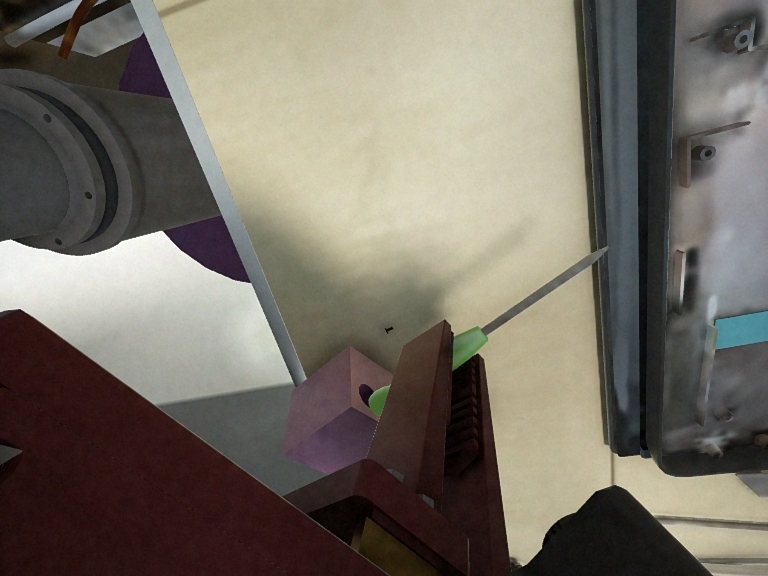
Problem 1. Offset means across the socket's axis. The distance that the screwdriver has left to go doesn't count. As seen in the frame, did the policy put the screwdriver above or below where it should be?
Below
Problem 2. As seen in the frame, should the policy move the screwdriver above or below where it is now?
Above
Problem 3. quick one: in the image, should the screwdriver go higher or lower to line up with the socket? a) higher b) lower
a
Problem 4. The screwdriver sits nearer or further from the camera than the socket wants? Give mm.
Nearer, 9.6 mm.
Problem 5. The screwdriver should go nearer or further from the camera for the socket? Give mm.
Further, 9.6 mm.
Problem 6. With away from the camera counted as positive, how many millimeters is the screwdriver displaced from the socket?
-9.6 mm
